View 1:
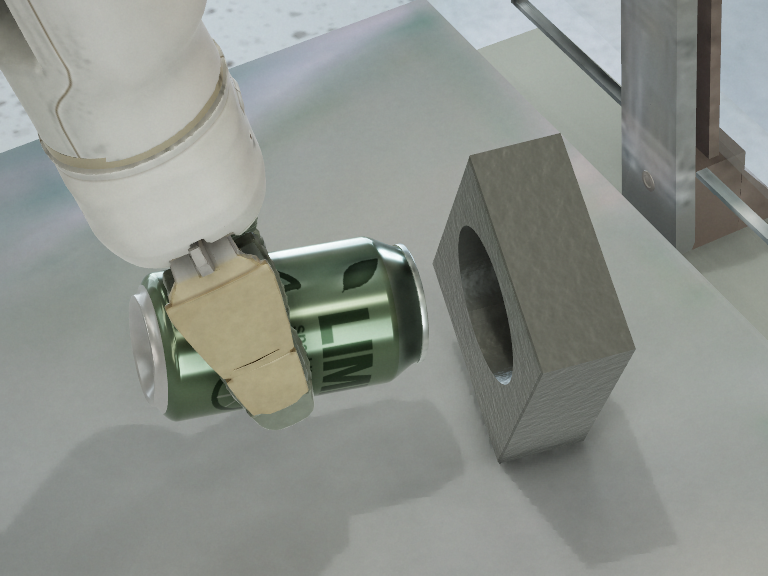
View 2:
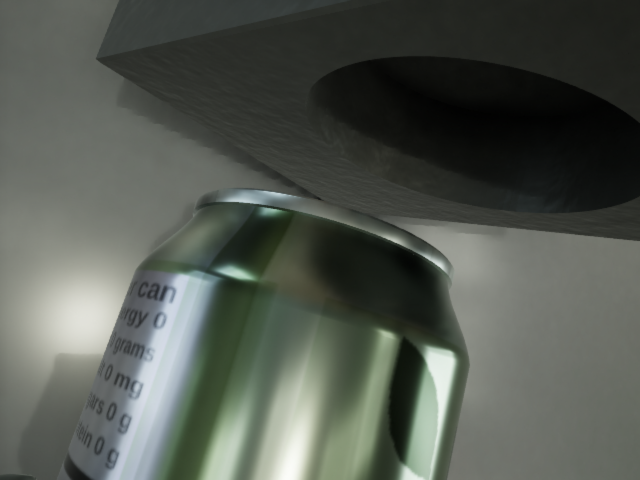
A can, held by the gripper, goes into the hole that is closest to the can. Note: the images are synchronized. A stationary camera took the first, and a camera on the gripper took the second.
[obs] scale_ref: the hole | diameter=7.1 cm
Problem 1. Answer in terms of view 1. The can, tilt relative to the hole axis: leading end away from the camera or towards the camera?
Away
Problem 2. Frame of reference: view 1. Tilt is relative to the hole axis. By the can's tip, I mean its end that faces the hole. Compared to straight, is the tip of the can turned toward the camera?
No
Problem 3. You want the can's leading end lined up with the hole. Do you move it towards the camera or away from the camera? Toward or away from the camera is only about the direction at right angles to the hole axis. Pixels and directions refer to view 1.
Towards
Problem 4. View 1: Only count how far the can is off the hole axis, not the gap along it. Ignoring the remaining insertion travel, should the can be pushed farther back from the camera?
No.
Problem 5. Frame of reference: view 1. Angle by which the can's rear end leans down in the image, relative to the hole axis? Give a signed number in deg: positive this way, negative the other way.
-4
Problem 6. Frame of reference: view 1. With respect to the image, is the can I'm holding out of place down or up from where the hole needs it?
up
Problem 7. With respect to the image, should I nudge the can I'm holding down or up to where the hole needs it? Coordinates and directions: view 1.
down
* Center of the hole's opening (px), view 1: (485, 305)
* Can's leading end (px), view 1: (410, 303)
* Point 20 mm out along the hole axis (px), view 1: (441, 316)
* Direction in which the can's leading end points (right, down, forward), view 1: [0.96, -0.17, 0.24]
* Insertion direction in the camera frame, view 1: [0.95, -0.24, 0.20]
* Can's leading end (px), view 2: (323, 243)
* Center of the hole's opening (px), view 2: (465, 153)
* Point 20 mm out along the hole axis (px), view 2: (442, 242)
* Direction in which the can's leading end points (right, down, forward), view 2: [0.27, -0.93, 0.25]
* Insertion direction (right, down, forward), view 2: [0.29, -0.94, 0.16]
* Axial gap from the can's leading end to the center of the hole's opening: 27 mm
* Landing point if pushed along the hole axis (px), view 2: (360, 122)
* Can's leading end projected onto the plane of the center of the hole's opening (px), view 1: (469, 288)
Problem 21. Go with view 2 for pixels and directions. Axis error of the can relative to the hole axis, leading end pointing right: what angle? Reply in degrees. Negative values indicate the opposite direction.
-1
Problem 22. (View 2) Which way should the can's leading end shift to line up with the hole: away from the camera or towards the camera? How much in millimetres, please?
Away, 2 mm
